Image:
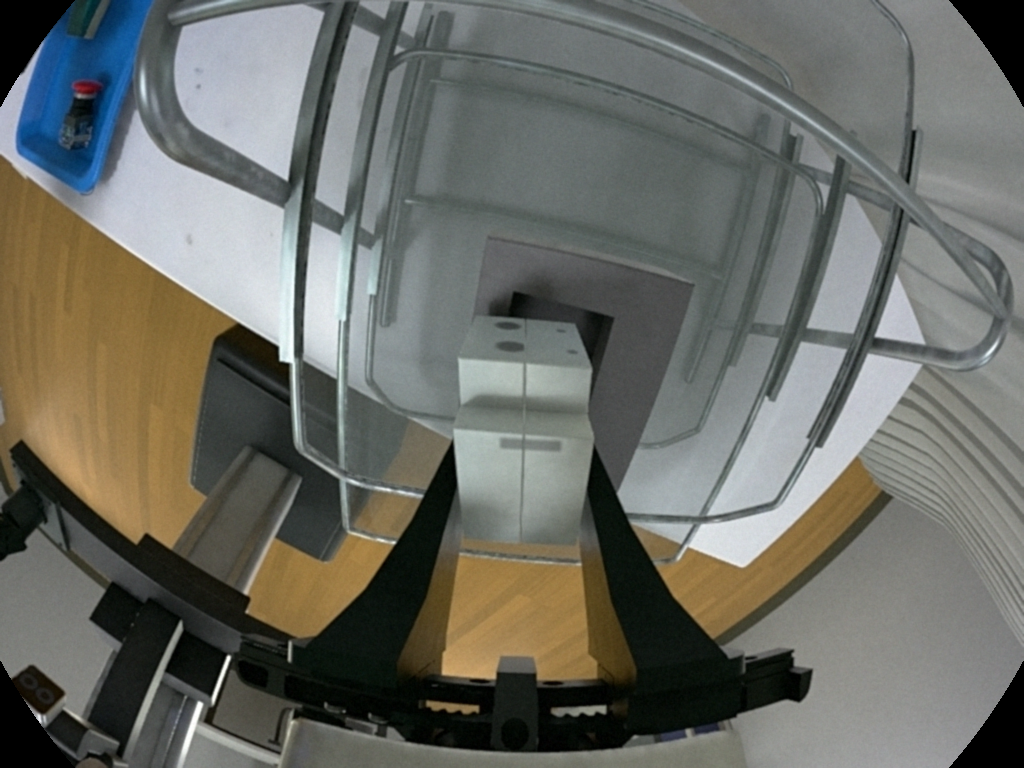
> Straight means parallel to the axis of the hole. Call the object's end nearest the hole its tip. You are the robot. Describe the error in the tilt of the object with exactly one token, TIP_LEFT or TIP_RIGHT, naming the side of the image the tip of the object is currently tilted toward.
TIP_RIGHT
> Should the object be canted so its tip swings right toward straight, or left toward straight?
Left
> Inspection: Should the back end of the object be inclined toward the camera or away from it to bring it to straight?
The back end should be inclined 3° toward the camera.
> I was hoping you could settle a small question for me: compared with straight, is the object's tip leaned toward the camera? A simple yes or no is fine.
Yes
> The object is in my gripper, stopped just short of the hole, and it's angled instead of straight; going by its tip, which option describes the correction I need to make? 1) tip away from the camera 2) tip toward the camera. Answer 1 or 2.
1
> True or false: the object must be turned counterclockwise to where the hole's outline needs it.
False
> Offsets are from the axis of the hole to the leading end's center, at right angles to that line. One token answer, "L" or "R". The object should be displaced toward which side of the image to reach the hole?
R
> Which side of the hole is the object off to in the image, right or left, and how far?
Left, 7.8 mm
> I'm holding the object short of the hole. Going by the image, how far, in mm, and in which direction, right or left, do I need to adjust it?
7.8 mm, right
